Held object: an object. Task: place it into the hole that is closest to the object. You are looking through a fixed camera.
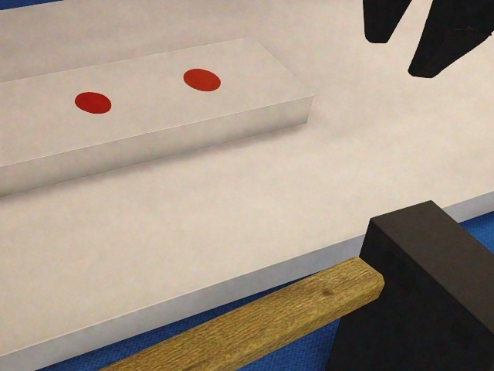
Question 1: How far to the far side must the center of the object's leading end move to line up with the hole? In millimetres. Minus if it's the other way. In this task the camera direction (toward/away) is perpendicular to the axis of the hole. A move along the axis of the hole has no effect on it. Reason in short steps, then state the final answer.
Leading end at [366, 277], hole at [396, 274]
Gap along the axis ≈ 11.7 mm
Pushed straight in, it lands at [390, 269]
Its miss has a component of 3.9 px to the far side
Scale that way ≈ 1.72 px/mm
Offset = 3.9 / 1.72 = 2.3 mm
Final answer: -2.3
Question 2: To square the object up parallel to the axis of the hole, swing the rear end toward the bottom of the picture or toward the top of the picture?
Up
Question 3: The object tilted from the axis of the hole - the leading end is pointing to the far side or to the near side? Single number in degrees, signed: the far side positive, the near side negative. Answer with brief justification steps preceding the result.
If it were straight, the object would be seen about 53° from end-on
It's seen about 45° from end-on
Its rear end leans 53 - 45 = 8° to the near side, so its leading end points to the far side
Final answer: 8
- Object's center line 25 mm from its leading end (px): [320, 299]
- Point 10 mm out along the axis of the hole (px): [375, 281]
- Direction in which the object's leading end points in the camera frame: [0.70, -0.26, 0.66]
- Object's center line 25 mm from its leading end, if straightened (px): [312, 295]
